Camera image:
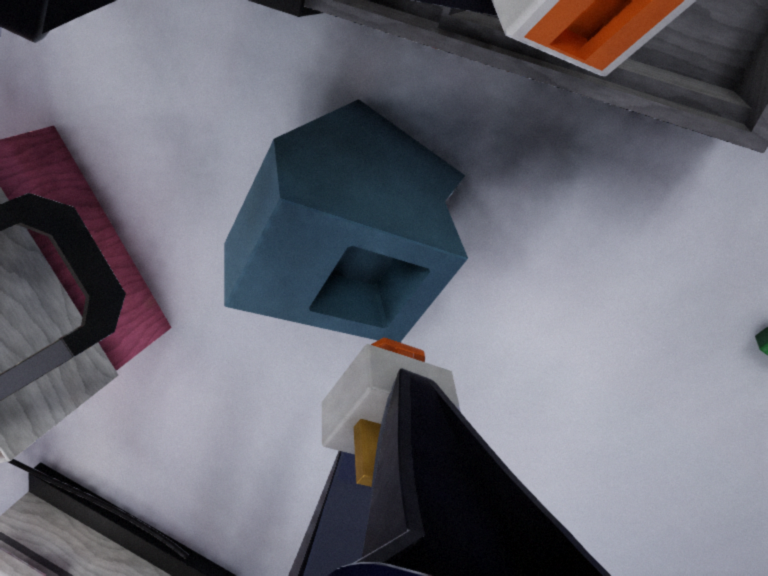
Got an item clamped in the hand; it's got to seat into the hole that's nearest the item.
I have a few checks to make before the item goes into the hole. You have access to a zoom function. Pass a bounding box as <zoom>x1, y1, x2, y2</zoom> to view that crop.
<zoom>260, 210, 510, 460</zoom>
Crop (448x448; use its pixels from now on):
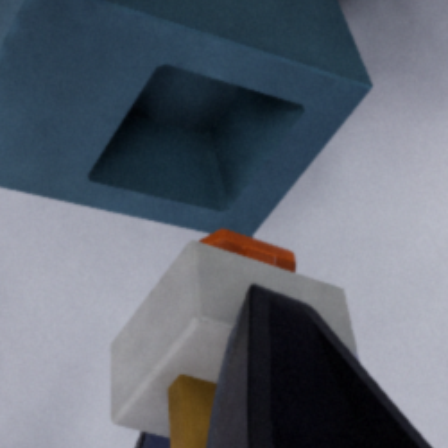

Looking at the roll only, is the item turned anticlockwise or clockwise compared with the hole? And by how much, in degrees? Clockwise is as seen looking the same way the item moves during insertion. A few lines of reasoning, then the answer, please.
Across its leading end, its midline runs from [175, 267] to [267, 295]
Matched to the hole, that would run from [175, 267] to [268, 295]
So it's rolled about 0°
Final answer: 0°

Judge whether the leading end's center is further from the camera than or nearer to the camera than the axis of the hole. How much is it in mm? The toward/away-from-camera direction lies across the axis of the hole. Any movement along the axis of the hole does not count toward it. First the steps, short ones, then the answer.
Leading end at [222, 281], hole at [195, 143]
Gap along the axis ≈ 22.9 mm
Pushed straight in, it lands at [197, 171]
Its miss has a component of 27.9 px further from the camera
Scale that way ≈ 4.14 px/mm
Offset = 27.9 / 4.14 = 6.7 mm
Final answer: further, 6.7 mm

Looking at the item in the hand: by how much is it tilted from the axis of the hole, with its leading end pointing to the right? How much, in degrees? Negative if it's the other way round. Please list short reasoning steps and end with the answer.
Leading end at [222, 281]
10 mm back along its center line: [228, 334]
If it were straight, that would be at [235, 336]
The difference has a component of 6.4 px to the left
At about 6.92 px/mm, that's 6.4 / 6.92 = 0.9 mm
Its back end leans asin(0.9 / 10) = 5° that way, so its leading end points to the right
Final answer: 5

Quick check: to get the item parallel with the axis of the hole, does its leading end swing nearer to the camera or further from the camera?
nearer

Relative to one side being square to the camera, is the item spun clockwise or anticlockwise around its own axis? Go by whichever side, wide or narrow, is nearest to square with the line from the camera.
clockwise

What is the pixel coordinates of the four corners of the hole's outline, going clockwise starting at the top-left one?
[159, 62], [308, 106], [226, 212], [84, 180]

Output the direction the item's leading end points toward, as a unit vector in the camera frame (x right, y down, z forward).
[-0.08, -0.67, 0.74]
